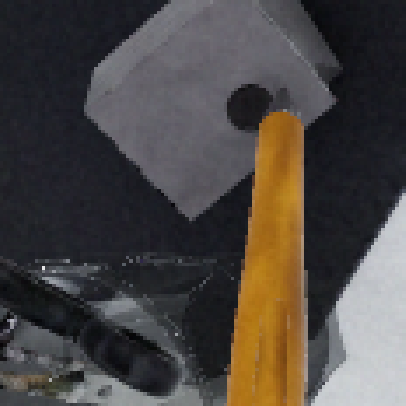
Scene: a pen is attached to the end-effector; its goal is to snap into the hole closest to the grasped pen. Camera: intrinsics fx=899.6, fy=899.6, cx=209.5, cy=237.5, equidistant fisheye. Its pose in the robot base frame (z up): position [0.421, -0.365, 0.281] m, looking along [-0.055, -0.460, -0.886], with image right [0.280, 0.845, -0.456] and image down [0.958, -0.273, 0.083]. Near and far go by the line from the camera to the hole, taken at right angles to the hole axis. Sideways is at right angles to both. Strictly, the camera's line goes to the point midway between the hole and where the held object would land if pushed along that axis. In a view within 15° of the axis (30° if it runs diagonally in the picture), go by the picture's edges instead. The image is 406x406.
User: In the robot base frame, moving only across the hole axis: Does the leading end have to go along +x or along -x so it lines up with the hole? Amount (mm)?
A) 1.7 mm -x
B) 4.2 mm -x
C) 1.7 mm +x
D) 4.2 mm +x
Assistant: C

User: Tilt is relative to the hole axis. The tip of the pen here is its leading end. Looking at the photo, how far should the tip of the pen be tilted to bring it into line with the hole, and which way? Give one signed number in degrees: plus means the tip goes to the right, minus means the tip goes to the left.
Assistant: -14°

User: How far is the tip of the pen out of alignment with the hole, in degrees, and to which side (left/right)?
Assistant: 14 degrees, right

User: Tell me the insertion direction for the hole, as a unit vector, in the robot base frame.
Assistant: [-0.45, -0.37, -0.81]

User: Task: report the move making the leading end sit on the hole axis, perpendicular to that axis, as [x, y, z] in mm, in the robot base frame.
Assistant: [1.7, -8.2, 2.7]

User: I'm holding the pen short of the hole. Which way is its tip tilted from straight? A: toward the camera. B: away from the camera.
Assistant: A

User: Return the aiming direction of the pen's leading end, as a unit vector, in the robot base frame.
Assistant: [-0.61, -0.12, -0.79]

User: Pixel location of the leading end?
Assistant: (283, 90)

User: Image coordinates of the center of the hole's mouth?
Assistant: (251, 108)

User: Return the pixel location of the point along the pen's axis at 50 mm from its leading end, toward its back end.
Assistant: (277, 216)

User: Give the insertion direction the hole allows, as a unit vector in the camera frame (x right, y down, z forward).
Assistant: [-0.07, -0.40, 0.91]

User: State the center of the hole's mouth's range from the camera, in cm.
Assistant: 21.5 cm

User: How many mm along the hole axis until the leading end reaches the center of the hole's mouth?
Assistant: Can't tell exactly at this size: probably 0 to 19 mm. A closer look would settle it.

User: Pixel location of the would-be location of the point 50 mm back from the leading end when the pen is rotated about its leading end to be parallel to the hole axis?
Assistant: (322, 158)

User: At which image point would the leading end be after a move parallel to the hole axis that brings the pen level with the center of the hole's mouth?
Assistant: (283, 90)

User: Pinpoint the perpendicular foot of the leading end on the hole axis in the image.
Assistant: (251, 108)

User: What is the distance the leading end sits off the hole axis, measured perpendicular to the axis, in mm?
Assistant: 8.8 mm
